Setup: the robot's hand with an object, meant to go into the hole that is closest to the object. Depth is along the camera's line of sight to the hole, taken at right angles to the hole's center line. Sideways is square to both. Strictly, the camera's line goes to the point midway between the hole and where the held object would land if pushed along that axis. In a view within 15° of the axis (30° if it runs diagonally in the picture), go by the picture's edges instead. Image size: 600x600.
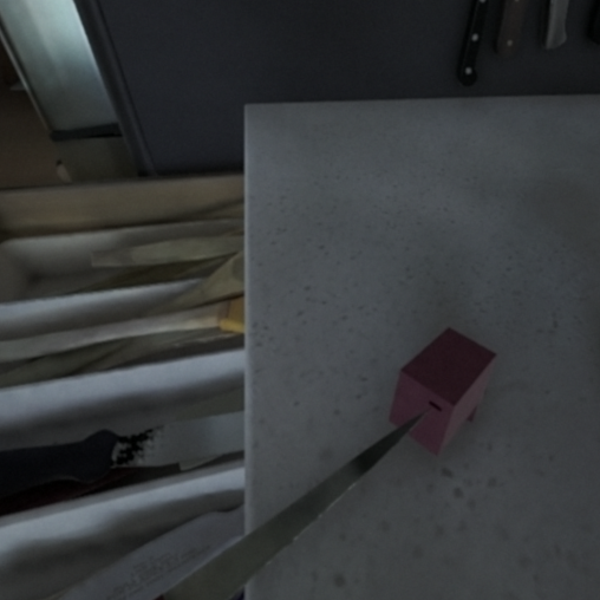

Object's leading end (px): [431, 407]
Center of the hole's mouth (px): [435, 405]
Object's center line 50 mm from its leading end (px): [292, 519]
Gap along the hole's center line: 5.3 mm
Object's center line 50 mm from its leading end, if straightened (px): [317, 535]
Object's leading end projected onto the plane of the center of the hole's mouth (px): [439, 398]

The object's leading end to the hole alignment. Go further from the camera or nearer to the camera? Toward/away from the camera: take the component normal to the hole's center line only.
Further

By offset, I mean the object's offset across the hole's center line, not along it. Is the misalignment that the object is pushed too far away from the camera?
No

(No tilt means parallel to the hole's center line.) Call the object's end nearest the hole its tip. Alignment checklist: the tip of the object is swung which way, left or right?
right

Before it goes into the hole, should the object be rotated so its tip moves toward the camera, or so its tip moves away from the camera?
It should be rotated so its tip moves away from the camera.

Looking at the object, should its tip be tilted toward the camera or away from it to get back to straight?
away
